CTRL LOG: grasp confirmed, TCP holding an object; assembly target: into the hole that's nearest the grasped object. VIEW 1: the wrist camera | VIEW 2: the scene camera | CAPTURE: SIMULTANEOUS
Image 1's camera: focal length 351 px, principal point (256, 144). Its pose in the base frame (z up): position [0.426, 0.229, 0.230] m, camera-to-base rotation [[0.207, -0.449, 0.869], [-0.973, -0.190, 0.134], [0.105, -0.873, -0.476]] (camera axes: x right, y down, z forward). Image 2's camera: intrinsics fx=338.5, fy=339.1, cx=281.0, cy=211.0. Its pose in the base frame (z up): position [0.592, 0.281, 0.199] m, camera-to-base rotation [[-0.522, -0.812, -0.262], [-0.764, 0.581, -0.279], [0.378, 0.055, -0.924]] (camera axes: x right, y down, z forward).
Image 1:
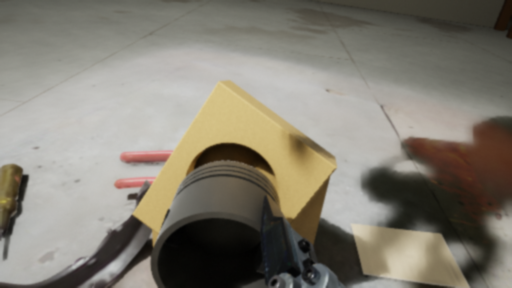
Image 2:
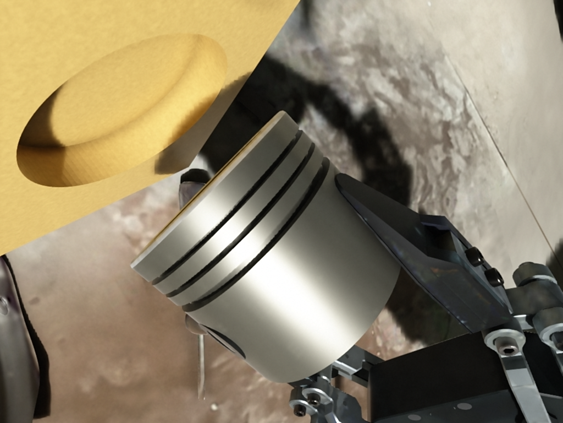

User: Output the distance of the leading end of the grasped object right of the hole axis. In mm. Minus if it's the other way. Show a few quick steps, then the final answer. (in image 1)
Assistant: Leading end at (227, 207), hole at (230, 189)
Gap along the axis ≈ 25.9 mm
Pushed straight in, it lands at (237, 192)
Its miss has a component of 6.9 px right
Scale that way ≈ 1.49 px/mm
Offset = 6.9 / 1.49 = 4.6 mm
Final answer: 4.6

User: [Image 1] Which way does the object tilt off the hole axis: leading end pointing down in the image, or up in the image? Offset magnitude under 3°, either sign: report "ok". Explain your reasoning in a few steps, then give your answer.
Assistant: Leading end at (227, 207)
50 mm back along its center line: (218, 269)
If it were straight, that would be at (199, 249)
The difference has a component of 20.1 px down in the image
At about 2.04 px/mm, that's 20.1 / 2.04 = 9.9 mm
Its rear end leans asin(9.9 / 50) = 11° that way, so its leading end points up in the image
Final answer: Up

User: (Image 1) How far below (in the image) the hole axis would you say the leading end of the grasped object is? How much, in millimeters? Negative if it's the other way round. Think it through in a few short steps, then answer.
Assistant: Leading end at (227, 207), hole at (230, 189)
Gap along the axis ≈ 25.9 mm
Pushed straight in, it lands at (237, 192)
Its miss has a component of 2.6 px down in the image
Scale that way ≈ 1.46 px/mm
Offset = 2.6 / 1.46 = 1.8 mm
Final answer: 1.8
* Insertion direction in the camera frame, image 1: [0.17, -0.20, 0.97]
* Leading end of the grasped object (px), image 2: (207, 184)
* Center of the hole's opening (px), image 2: (138, 120)
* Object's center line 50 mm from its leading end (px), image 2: (321, 292)
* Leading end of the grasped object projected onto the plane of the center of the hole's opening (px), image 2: (153, 113)

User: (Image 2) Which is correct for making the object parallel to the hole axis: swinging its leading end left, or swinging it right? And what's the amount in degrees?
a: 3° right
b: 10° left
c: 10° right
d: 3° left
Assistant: c

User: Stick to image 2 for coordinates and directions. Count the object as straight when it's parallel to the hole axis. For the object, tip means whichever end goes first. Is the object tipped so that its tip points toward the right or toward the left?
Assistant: Its tip points toward the left.
